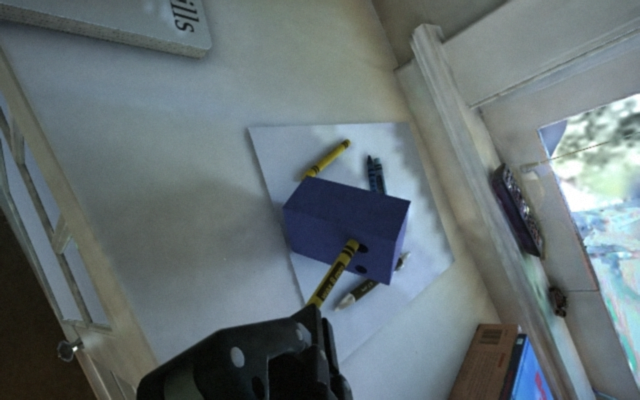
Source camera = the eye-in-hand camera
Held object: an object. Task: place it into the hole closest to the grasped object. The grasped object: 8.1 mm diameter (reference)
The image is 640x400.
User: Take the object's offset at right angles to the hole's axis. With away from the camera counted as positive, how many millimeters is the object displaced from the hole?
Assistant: -3.0 mm
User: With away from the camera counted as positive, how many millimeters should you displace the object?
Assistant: 3.0 mm
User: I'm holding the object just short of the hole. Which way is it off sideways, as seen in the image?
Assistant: Left.
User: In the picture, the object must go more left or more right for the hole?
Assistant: More right
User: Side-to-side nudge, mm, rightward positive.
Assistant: 6.3 mm
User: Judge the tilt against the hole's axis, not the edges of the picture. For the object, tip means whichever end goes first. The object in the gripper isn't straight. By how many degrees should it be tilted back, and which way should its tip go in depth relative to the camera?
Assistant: 5°, tip away from the camera
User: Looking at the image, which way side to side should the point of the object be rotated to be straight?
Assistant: Left
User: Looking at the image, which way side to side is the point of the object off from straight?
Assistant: Right
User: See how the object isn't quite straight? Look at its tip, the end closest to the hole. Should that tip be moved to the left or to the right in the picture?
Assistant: Left
